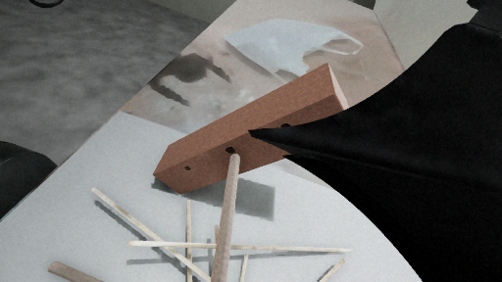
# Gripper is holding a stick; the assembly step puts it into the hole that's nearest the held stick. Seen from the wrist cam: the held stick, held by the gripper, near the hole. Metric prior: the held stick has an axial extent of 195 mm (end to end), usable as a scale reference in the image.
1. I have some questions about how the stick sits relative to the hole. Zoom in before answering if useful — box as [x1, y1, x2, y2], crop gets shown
[190, 120, 290, 220]
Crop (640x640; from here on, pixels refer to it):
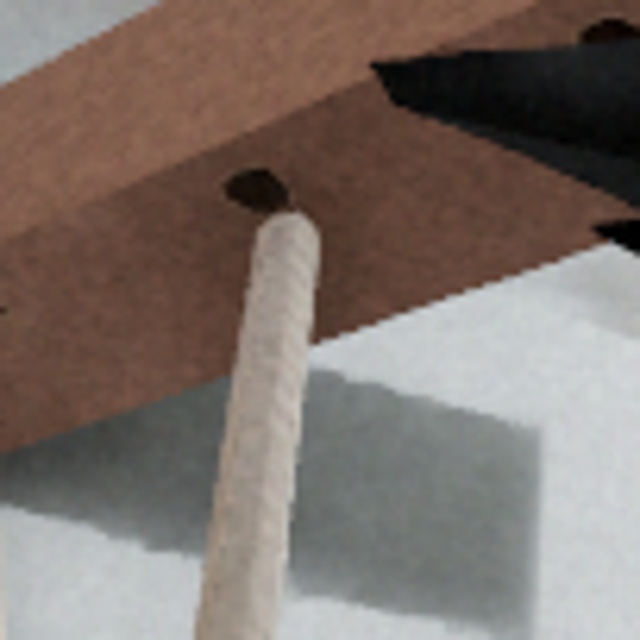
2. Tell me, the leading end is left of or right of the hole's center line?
right
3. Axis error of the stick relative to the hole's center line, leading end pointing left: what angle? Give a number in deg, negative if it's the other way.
4
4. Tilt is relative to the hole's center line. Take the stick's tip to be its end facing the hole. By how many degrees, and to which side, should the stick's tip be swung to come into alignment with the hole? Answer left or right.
4 degrees, right
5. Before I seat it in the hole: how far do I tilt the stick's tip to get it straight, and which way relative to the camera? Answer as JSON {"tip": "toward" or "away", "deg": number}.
{"tip": "toward", "deg": 8}
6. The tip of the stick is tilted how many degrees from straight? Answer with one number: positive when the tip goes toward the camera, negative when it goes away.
-8°
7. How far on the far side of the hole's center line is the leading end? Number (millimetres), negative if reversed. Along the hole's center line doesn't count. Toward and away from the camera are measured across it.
1.8
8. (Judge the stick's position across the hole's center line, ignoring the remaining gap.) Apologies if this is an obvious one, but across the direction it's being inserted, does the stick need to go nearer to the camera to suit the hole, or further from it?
nearer
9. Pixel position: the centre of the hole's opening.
[256, 193]
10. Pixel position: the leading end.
[288, 236]
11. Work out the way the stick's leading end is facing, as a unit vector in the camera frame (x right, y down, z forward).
[0.03, -0.60, 0.80]
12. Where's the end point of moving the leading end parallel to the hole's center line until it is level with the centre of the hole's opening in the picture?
[294, 213]
